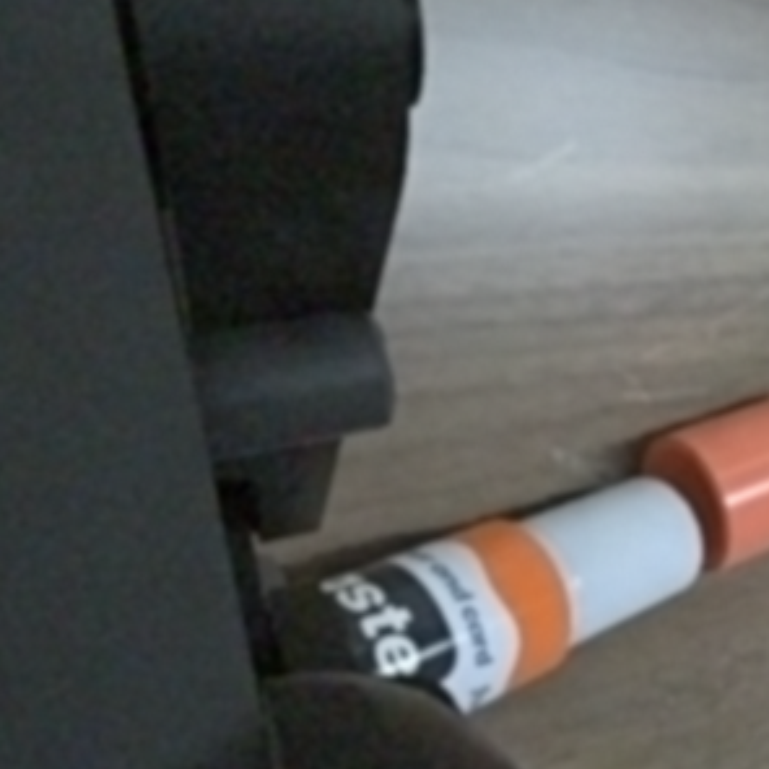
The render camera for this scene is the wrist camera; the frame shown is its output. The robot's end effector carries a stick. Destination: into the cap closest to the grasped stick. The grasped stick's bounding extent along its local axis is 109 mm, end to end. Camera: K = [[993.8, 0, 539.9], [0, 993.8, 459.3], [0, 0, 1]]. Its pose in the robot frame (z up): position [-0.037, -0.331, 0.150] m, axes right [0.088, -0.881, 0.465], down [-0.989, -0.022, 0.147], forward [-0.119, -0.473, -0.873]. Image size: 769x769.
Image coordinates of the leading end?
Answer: (654, 535)
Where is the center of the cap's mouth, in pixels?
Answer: (683, 505)
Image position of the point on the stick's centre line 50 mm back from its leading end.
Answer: (420, 638)
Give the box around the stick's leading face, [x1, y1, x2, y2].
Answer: [611, 477, 702, 592]
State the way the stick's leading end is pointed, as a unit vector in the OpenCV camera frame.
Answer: [0.73, -0.24, 0.64]
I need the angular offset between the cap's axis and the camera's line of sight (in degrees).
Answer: 59°
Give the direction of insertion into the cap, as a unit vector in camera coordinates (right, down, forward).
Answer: [0.86, -0.29, 0.41]
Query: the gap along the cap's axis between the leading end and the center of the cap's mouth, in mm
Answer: 6.0 mm
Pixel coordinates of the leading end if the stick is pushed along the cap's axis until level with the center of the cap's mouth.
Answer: (683, 524)
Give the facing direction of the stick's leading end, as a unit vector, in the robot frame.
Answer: [0.23, -0.94, -0.25]
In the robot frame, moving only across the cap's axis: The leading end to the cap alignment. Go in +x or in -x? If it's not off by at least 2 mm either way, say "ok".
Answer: +x
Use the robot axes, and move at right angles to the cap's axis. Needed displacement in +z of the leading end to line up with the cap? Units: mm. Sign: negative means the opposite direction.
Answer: 1.0
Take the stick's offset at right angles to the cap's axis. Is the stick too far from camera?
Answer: Yes
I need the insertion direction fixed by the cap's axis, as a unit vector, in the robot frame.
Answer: [0.32, -0.95, 0.00]
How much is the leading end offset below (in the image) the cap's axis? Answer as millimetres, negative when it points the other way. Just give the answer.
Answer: 2.9
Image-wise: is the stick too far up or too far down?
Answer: Too far down
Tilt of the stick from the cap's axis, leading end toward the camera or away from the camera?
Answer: Away
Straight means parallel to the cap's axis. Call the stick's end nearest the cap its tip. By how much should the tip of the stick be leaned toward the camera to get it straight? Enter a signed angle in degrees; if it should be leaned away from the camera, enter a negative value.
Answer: 16°
